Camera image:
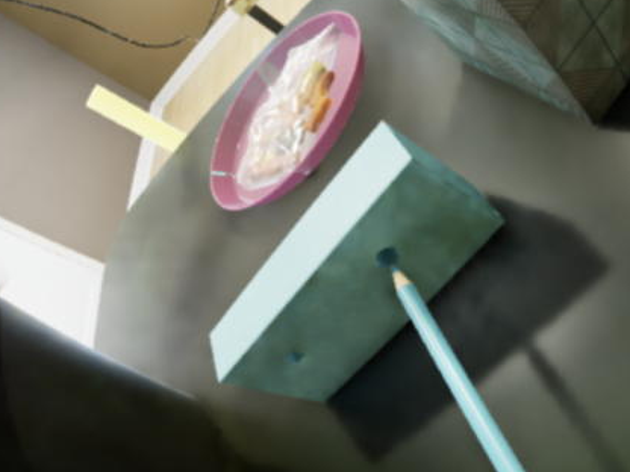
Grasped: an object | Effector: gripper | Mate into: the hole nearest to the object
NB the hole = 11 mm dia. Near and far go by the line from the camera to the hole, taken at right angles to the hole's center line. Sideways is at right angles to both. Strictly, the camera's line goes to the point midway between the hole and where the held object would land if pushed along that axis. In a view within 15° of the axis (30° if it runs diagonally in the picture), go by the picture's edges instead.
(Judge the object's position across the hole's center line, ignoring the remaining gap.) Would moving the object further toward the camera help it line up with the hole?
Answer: No

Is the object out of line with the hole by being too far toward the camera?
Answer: Yes
